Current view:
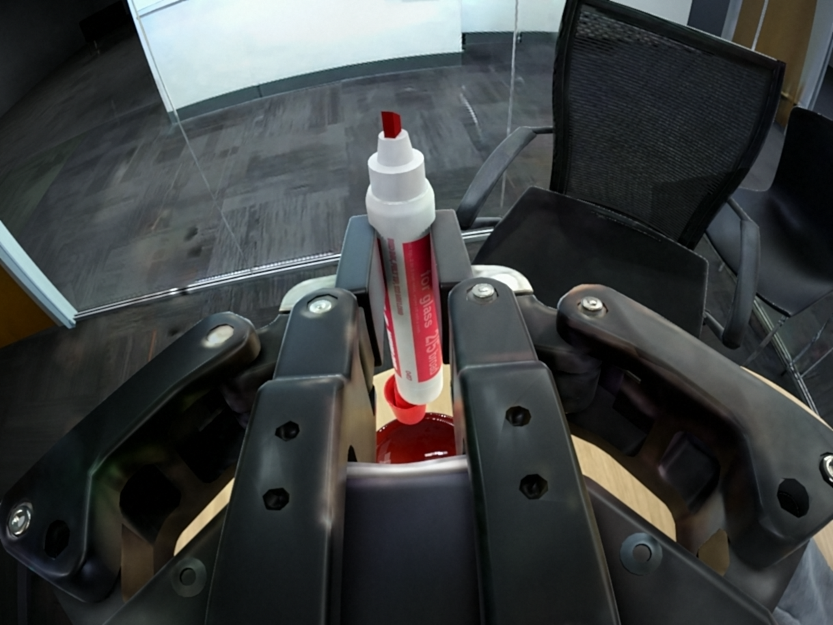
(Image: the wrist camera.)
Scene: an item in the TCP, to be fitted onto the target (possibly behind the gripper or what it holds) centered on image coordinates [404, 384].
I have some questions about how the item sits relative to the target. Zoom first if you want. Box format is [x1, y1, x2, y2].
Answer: [370, 320, 470, 420]
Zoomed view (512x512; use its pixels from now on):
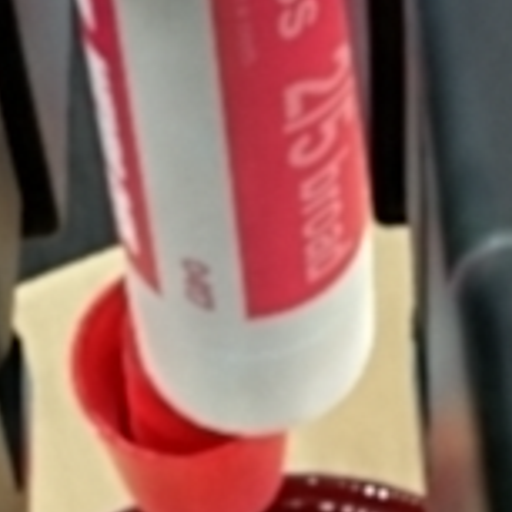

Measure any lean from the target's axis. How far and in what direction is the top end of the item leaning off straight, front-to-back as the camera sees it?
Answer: 4° away from the camera

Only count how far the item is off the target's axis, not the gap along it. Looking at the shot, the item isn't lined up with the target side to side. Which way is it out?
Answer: Right

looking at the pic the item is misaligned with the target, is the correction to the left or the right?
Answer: to the left

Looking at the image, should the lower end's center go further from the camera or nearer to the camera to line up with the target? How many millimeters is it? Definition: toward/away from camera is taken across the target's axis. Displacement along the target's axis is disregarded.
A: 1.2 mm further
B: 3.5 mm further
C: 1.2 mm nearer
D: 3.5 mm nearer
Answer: B

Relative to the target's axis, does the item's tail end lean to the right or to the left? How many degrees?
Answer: right, 1°

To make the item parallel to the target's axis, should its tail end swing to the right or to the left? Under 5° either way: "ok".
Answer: ok

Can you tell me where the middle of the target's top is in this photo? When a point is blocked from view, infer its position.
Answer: [175, 328]

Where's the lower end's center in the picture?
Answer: [256, 336]

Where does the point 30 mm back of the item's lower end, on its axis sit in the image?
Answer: [231, 110]

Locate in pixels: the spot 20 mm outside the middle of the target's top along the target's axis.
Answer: [149, 205]

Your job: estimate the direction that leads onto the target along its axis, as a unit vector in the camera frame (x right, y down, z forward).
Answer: [0.07, 0.59, 0.81]

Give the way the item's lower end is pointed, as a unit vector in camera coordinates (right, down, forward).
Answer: [0.06, 0.65, 0.76]

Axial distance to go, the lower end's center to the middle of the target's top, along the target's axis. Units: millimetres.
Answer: 2.9 mm

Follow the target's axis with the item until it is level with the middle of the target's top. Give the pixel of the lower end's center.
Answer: [258, 352]
